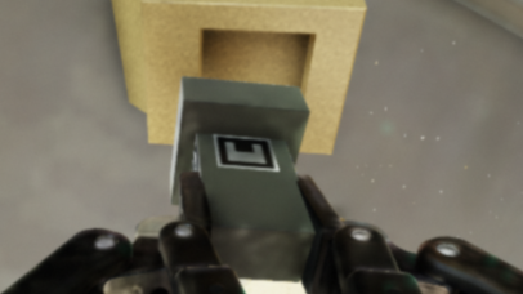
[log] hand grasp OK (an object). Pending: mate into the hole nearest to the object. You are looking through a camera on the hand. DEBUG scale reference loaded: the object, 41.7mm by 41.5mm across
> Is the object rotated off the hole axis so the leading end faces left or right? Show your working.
Leading end at (231, 134)
50 mm back along its center line: (247, 217)
If it were straight, that would be at (223, 227)
The difference has a component of 23.5 px right
At about 3.33 px/mm, that's 23.5 / 3.33 = 7.1 mm
Its tail end leans asin(7.1 / 50) = 8° that way, so its leading end points left
=> Left

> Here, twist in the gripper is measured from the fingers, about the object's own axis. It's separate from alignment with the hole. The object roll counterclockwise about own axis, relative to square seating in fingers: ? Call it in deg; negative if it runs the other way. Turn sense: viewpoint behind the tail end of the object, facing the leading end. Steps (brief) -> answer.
Across its leading end, its midline runs from (175, 129) to (285, 138)
Square in the fingers, that would run from (175, 132) to (286, 135)
So it's rolled about 3° clockwise
=> -3

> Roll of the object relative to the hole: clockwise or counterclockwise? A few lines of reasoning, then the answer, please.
Across its leading end, its midline runs from (175, 129) to (285, 138)
Matched to the hole, that would run from (175, 134) to (287, 133)
So it's rolled about 6° clockwise
=> Clockwise

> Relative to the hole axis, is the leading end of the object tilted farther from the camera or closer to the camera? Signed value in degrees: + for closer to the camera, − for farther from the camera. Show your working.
If it were straight, the object would be seen about 34° from end-on
It's seen about 30° from end-on
Its tail end leans 34 - 30 = 4° closer to the camera, so its leading end points farther from the camera
=> -4

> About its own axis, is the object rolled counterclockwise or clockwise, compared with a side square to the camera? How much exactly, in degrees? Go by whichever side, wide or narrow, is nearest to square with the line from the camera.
20° clockwise

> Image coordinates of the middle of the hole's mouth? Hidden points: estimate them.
(252, 83)

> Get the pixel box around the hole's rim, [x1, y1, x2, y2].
[197, 28, 316, 132]

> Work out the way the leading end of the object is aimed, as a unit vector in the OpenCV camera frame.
[-0.02, -0.64, 0.77]

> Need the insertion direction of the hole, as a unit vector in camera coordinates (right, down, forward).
[0.12, -0.70, 0.70]

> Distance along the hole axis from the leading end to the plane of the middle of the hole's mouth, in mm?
35.5 mm

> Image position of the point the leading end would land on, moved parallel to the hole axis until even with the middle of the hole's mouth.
(234, 85)
